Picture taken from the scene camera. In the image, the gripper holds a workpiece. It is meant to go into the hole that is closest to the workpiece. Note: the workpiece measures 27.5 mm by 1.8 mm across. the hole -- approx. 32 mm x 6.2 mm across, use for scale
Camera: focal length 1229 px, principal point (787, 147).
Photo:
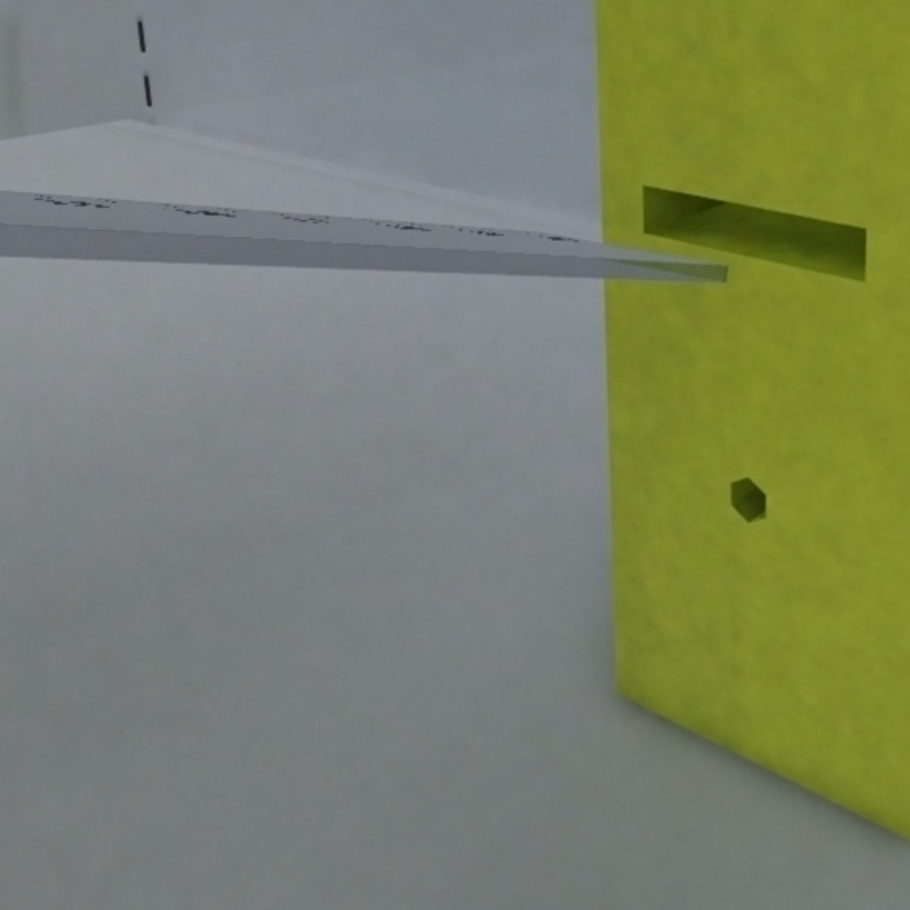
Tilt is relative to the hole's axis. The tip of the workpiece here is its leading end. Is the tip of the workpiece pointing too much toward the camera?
No
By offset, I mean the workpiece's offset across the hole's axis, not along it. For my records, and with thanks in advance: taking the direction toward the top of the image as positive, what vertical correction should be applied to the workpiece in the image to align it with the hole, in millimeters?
-2.2 mm
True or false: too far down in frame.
False
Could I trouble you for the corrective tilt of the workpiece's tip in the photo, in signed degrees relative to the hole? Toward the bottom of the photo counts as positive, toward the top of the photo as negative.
-16°
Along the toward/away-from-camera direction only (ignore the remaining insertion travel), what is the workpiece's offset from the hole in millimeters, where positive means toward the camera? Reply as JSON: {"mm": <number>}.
{"mm": -3.7}
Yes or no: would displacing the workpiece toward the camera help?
Yes
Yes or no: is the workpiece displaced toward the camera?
No
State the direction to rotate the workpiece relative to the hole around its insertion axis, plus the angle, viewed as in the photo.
clockwise, 3°
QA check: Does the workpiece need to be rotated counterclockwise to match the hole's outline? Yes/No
No
